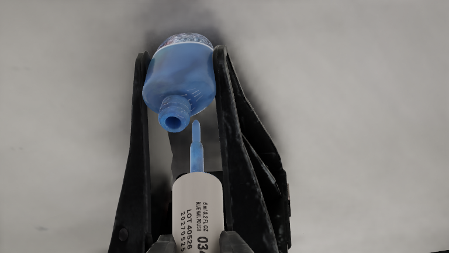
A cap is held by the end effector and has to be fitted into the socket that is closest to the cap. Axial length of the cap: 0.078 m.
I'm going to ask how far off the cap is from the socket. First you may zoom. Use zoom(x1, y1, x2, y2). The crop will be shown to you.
zoom(150, 70, 250, 170)
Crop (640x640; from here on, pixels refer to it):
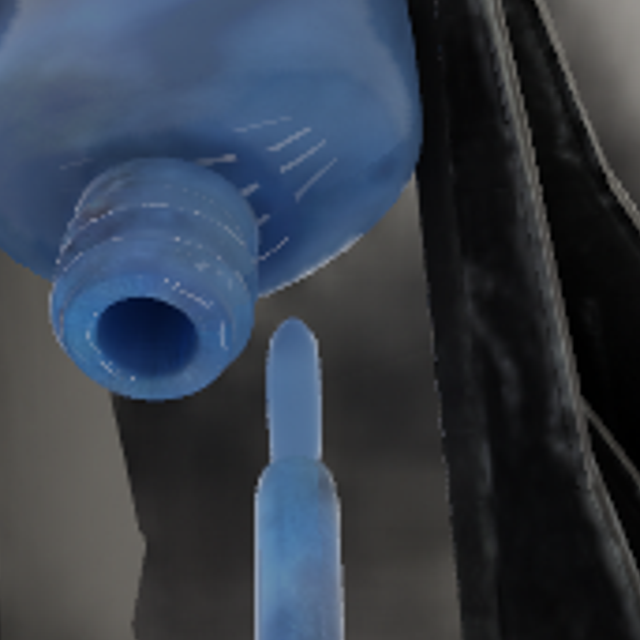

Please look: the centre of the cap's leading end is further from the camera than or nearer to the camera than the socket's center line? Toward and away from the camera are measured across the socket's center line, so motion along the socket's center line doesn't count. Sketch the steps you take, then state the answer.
Leading end at x=292, y=326, socket at x=146, y=338
Gap along the axis ≈ 1.9 mm
Pushed straight in, it lands at x=295, y=306
Its miss has a component of 53.2 px nearer to the camera
Scale that way ≈ 12.26 px/mm
Offset = 53.2 / 12.26 = 4.3 mm
Answer: nearer

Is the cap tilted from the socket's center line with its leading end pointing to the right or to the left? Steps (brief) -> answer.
Leading end at x=292, y=326
20 mm back along its center line: x=297, y=564
If it were straight, that would be at x=264, y=562
The difference has a component of 32.9 px to the right
At about 17.93 px/mm, that's 32.9 / 17.93 = 1.8 mm
Its back end leans asin(1.8 / 20) = 5° that way, so its leading end points to the left
Answer: left

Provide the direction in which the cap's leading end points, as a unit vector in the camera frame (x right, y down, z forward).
[-0.06, -0.67, 0.74]

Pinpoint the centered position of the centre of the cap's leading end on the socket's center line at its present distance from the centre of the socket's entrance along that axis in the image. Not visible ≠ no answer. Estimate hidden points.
x=142, y=358
